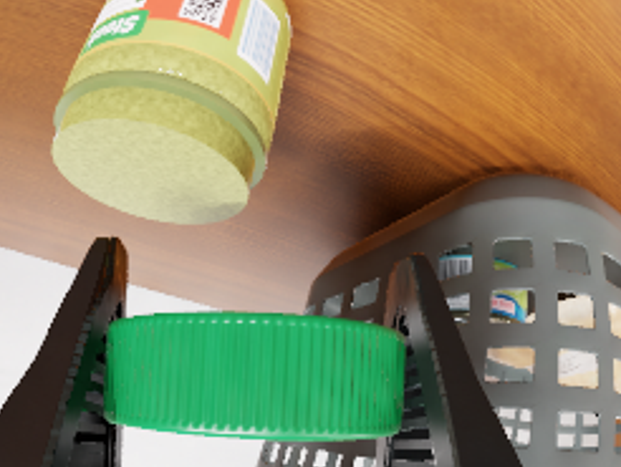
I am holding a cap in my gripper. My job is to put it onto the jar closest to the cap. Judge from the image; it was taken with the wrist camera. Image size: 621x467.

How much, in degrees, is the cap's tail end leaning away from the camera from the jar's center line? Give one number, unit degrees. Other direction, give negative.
3
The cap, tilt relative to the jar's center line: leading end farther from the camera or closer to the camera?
closer
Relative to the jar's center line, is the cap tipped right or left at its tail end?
right
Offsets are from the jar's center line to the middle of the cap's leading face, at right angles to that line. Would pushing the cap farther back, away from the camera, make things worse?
No
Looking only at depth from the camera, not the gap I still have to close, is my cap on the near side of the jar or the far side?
It's on the near side.
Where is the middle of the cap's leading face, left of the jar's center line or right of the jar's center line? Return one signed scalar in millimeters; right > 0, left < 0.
35.7
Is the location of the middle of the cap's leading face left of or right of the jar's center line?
right
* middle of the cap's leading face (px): (256, 338)
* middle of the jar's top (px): (147, 180)
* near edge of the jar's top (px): (146, 122)
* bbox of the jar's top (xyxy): [50, 119, 247, 224]
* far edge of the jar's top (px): (148, 220)
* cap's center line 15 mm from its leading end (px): (253, 404)
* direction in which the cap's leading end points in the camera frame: [0.06, -0.97, 0.22]
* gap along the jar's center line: 42.0 mm
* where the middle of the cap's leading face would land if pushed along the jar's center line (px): (284, 176)
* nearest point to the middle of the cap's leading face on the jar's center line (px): (109, 320)
